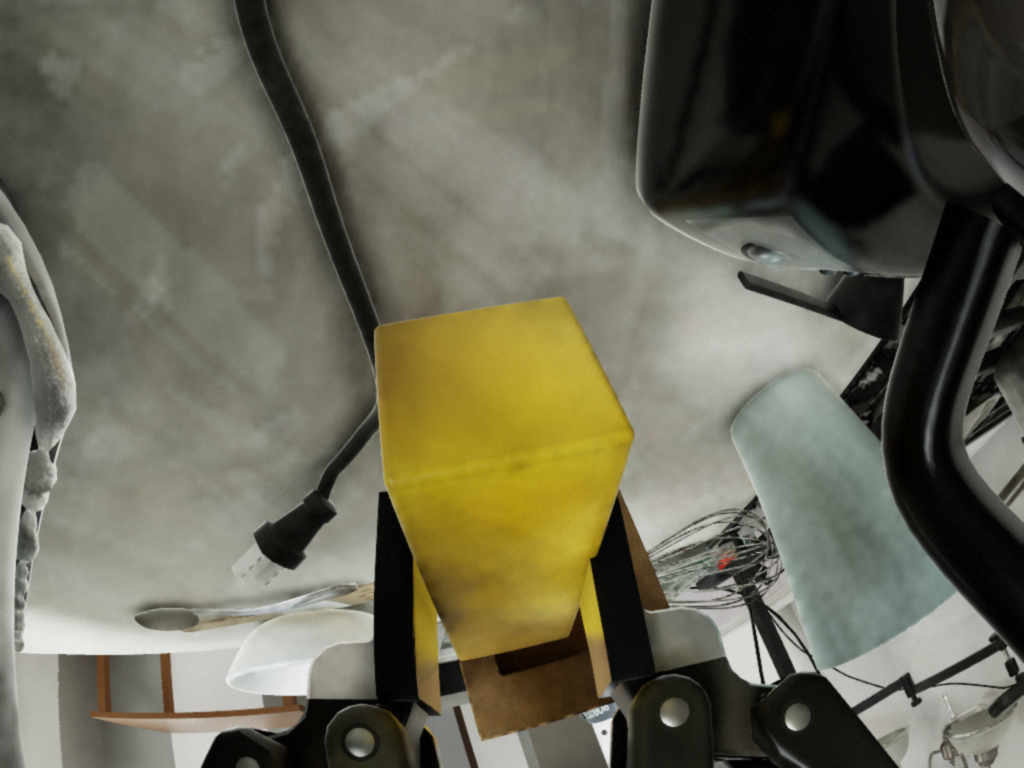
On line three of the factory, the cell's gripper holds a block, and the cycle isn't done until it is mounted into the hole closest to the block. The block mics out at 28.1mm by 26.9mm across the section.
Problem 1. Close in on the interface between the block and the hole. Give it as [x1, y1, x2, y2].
[250, 208, 810, 768]
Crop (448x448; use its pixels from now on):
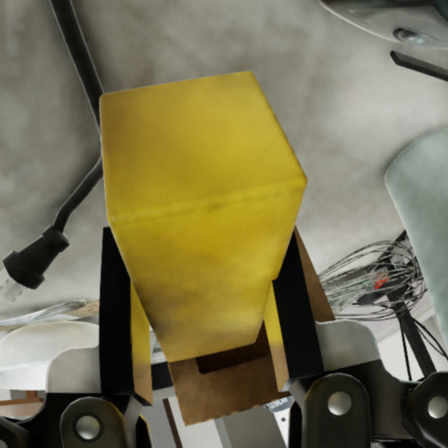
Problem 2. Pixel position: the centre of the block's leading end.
(202, 315)
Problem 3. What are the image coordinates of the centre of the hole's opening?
(232, 321)
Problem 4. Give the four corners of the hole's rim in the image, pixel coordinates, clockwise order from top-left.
(176, 292), (262, 269), (291, 347), (199, 375)
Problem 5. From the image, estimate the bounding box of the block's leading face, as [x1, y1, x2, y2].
[152, 270, 256, 363]
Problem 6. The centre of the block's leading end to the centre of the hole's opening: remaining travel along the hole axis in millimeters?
Can't tell exactly from nearly end-on: probably 0 to 15 mm. A side view would help.
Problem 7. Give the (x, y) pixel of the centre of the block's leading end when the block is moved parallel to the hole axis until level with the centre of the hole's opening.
(203, 321)
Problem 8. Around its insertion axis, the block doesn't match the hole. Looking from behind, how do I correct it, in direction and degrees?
Counter-clockwise by 2°
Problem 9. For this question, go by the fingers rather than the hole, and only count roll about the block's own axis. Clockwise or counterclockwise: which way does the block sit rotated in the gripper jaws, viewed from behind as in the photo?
Counterclockwise
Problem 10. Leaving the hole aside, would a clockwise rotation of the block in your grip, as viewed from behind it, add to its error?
No
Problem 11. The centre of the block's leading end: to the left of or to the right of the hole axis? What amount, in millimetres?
left, 10.0 mm
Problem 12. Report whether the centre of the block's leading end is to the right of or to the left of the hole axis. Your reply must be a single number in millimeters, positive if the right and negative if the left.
-10.0
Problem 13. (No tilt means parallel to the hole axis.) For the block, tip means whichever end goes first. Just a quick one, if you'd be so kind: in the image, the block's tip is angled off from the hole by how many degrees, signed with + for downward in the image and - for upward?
+5°
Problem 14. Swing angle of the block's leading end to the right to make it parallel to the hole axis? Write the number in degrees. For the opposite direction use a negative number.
+1
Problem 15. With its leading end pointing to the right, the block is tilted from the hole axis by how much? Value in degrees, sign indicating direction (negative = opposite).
-1
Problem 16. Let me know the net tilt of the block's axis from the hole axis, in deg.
5°
